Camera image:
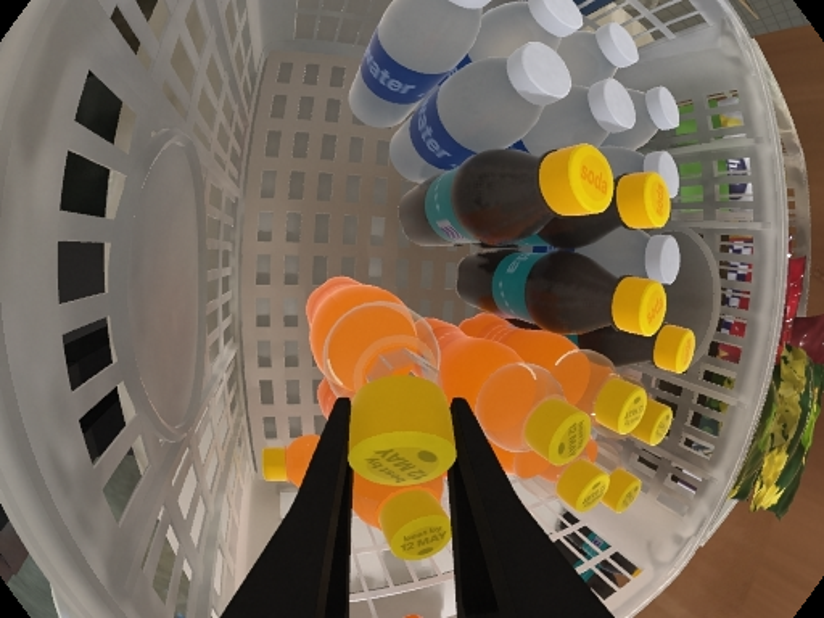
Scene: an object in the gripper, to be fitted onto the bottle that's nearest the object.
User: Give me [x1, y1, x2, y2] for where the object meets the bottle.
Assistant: [280, 310, 460, 490]
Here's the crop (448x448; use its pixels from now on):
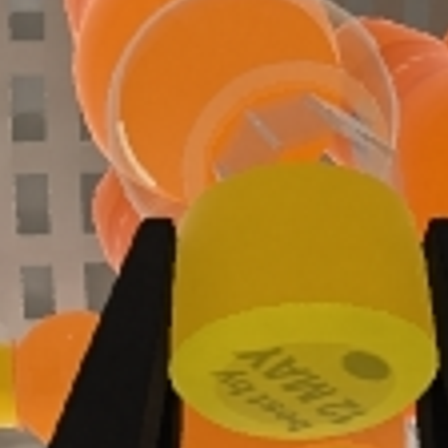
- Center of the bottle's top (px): (327, 209)
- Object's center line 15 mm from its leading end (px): (303, 355)
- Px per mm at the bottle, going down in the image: 7.2
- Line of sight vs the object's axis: 52°
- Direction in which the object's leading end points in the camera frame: [-0.07, -0.58, 0.82]
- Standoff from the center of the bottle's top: 8.4 mm
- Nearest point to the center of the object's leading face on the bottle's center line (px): (350, 236)
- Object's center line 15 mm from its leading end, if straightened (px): (342, 305)
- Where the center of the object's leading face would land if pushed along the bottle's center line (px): (276, 215)

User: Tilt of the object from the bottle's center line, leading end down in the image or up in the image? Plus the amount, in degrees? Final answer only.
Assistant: Up, 26°
